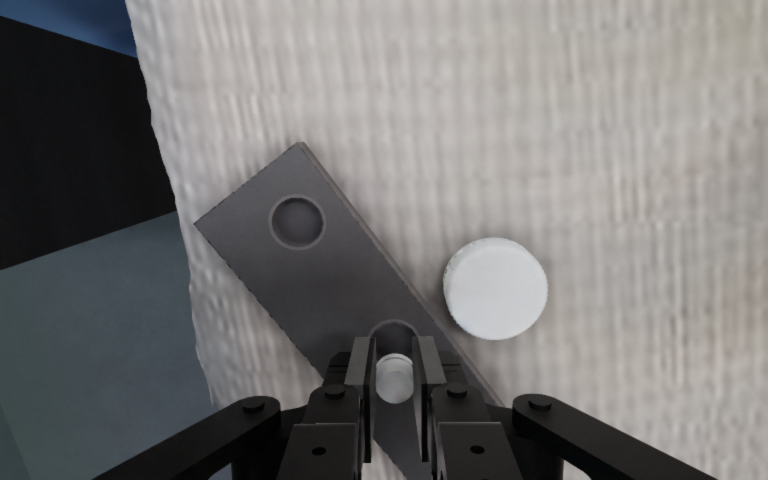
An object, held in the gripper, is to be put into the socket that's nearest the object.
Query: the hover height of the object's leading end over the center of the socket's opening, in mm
15.9 mm

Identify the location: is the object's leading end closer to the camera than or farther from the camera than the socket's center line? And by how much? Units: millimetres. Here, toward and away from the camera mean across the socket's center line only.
farther, 2.8 mm

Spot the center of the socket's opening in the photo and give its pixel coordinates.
[393, 344]

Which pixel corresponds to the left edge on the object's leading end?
[374, 371]

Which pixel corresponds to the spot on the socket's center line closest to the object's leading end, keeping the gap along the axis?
[393, 364]

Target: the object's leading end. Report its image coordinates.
[395, 371]

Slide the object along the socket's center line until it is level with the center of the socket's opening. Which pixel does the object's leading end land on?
[394, 351]

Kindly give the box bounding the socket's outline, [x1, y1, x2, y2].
[369, 322, 418, 366]

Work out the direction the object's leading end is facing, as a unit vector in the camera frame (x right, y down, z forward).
[0.02, -0.22, 0.97]

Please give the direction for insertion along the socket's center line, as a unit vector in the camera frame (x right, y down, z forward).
[0.02, -0.21, 0.98]

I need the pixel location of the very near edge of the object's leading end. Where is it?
[394, 353]
